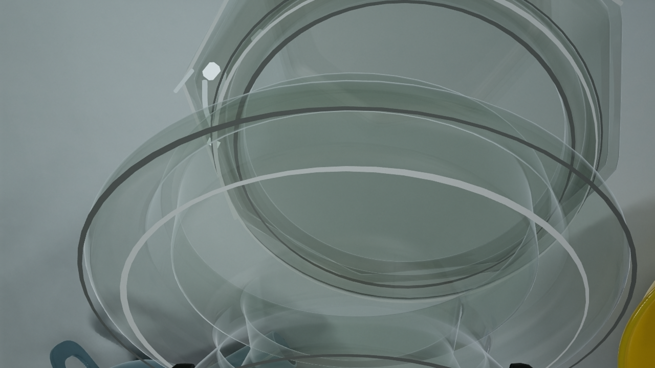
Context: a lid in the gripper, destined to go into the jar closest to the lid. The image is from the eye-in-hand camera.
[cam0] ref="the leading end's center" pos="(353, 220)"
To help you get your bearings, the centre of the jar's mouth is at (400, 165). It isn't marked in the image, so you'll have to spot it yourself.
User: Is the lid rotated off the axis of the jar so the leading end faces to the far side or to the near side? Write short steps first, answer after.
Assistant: Leading end at (353, 220)
30 mm back along its center line: (351, 354)
If it were straight, that would be at (338, 330)
The difference has a component of 25.5 px to the far side
At about 4.05 px/mm, that's 25.5 / 4.05 = 6.3 mm
Its rear end leans asin(6.3 / 30) = 12° that way, so its leading end points to the near side
Answer: near side
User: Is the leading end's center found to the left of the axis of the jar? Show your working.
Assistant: Leading end at (353, 220), jar at (400, 165)
Gap along the axis ≈ 31.3 mm
Pushed straight in, it lands at (363, 142)
Its miss has a component of 38.9 px left
Scale that way ≈ 4.1 px/mm
Offset = 38.9 / 4.1 = 9.5 mm
Answer: yes
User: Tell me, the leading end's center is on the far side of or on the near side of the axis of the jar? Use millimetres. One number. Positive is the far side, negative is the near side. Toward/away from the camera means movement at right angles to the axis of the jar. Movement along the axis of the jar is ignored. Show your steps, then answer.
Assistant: Leading end at (353, 220), jar at (400, 165)
Gap along the axis ≈ 31.3 mm
Pushed straight in, it lands at (363, 142)
Its miss has a component of 21.0 px to the near side
Scale that way ≈ 3.48 px/mm
Offset = 21.0 / 3.48 = 6.0 mm
Answer: -6.0
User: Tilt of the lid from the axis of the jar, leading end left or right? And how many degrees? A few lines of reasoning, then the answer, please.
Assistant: Leading end at (353, 220)
30 mm back along its center line: (351, 354)
If it were straight, that would be at (338, 330)
The difference has a component of 13.3 px right
At about 5.92 px/mm, that's 13.3 / 5.92 = 2.2 mm
Its rear end leans asin(2.2 / 30) = 4° that way, so its leading end points left
Answer: left, 4 deg
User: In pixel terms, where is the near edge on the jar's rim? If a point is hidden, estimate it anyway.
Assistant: (417, 2)
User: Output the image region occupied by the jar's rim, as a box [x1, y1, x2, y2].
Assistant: [238, 4, 572, 286]
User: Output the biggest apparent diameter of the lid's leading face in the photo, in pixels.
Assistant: 384 px
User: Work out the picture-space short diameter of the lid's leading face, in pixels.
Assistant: 252 px
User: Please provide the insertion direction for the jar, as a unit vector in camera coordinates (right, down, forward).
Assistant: [0.11, -0.56, 0.82]
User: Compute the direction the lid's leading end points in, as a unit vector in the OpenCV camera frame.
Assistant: [0.04, -0.73, 0.68]
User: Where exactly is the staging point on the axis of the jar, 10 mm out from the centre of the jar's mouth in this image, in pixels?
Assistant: (399, 189)
